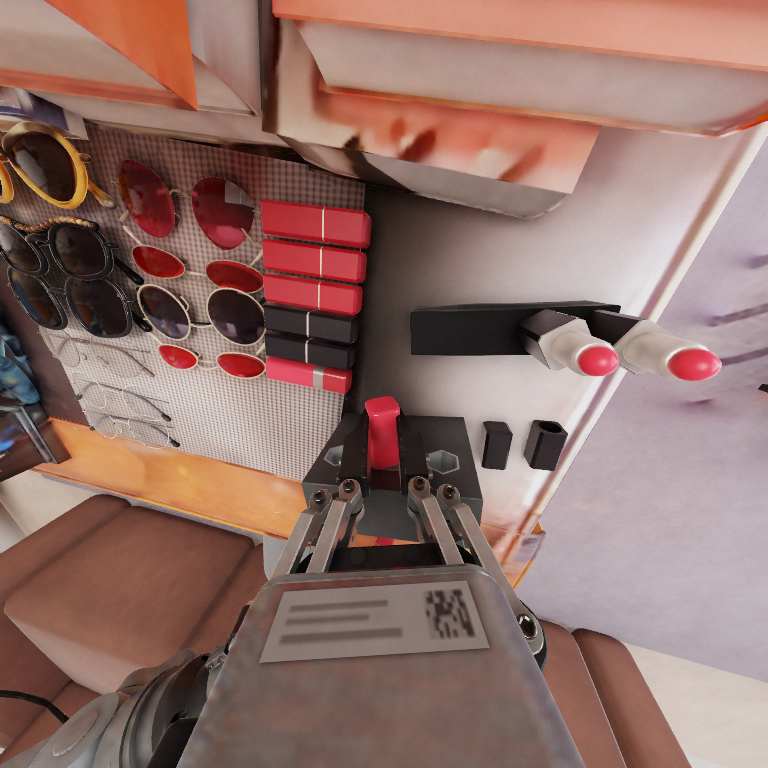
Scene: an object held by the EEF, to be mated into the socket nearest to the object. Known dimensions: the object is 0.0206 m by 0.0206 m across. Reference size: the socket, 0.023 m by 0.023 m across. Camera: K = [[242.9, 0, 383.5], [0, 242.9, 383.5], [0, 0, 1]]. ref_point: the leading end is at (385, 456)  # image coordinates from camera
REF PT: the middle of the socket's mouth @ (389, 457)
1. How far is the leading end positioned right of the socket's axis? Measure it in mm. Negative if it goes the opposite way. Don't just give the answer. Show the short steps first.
Leading end at (385, 456), socket at (389, 457)
Gap along the axis ≈ 1.1 mm
Pushed straight in, it lands at (385, 458)
Its miss has a component of 3.9 px left
Scale that way ≈ 1.35 px/mm
Offset = 3.9 / 1.35 = 2.9 mm
Answer: -2.9
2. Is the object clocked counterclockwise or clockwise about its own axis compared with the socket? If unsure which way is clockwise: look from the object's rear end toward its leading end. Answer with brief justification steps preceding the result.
Across its leading end, its midline runs from (371, 459) to (398, 453)
Matched to the socket, that would run from (371, 455) to (399, 458)
So it's rolled about 25° counterclockwise
Answer: counterclockwise
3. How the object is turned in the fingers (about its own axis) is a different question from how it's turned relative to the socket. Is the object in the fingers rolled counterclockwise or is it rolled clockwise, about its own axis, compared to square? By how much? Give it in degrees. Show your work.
Across its leading end, its midline runs from (371, 459) to (398, 453)
Square in the fingers, that would run from (371, 457) to (399, 456)
So it's rolled about 14° counterclockwise
Answer: 14° counterclockwise
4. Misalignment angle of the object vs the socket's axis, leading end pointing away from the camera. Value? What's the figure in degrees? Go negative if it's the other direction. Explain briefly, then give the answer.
If it were straight, the object would be seen about 50° from end-on
It's seen about 46° from end-on
Its rear end leans 50 - 46 = 4° closer to the camera, so its leading end points farther from the camera
Answer: 4
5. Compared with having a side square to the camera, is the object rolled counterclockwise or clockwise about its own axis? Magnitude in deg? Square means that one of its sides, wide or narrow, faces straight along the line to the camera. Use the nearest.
13° counterclockwise
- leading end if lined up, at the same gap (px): (389, 456)
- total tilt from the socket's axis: 4°
